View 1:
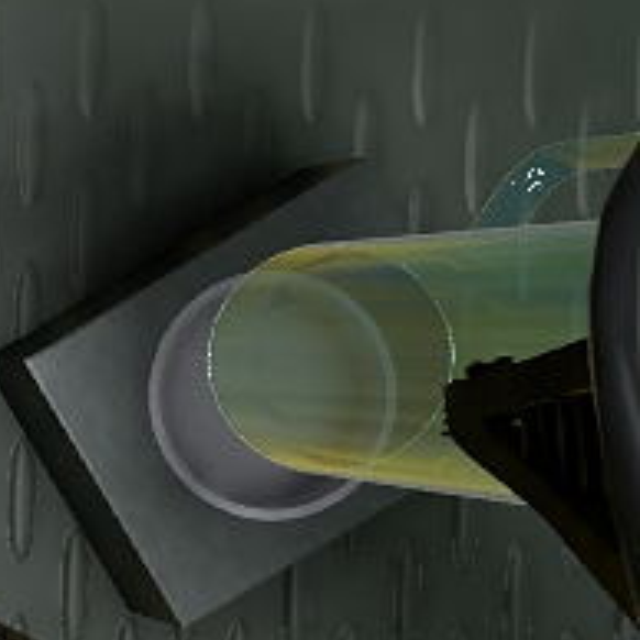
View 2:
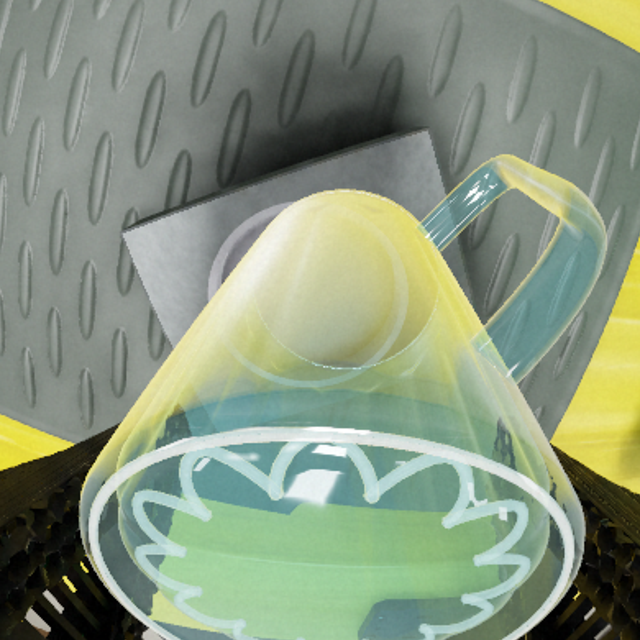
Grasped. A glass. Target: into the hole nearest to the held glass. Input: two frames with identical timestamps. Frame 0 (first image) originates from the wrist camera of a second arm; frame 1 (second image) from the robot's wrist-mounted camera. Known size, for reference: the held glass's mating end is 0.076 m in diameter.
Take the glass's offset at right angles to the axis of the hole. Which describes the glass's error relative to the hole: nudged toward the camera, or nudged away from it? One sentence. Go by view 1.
It's nudged away from the camera.
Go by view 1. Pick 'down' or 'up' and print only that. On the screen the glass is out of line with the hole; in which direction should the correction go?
down
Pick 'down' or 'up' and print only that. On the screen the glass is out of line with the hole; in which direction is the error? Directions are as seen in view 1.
up
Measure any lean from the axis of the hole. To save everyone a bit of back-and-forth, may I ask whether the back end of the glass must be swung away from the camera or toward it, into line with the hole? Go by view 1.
Away
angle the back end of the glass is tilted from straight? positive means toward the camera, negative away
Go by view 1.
+6°
